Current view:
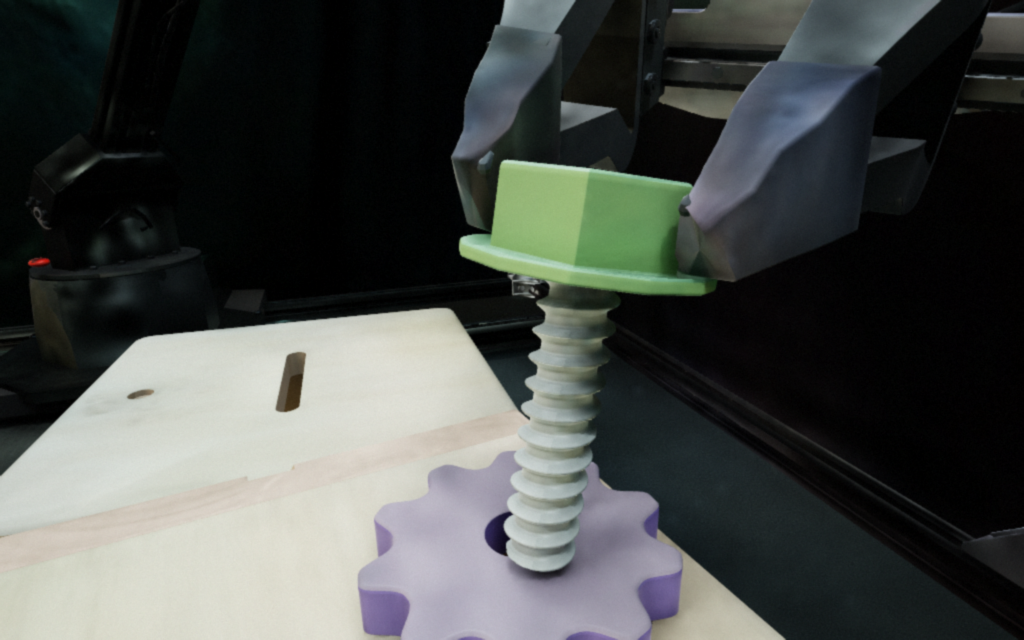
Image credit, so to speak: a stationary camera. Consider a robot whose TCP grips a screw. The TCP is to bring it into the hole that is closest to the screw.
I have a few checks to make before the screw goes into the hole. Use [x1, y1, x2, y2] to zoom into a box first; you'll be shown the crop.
[330, 240, 730, 640]
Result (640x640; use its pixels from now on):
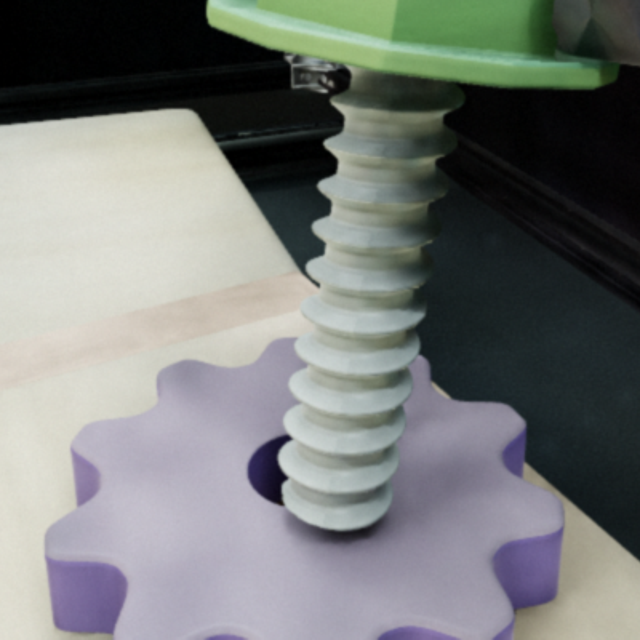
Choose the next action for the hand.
Swing the screw's upper end 9° left and 5° toward the camera, pivoting on its lower end. Move the screw 3 mm left and 7 mm away from the camera. Then push it straight in.
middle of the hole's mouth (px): [304, 467]
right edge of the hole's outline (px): [361, 467]
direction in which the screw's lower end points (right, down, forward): [-0.13, 0.96, 0.23]
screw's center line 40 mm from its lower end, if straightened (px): [332, 114]
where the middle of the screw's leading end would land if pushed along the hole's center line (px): [334, 512]
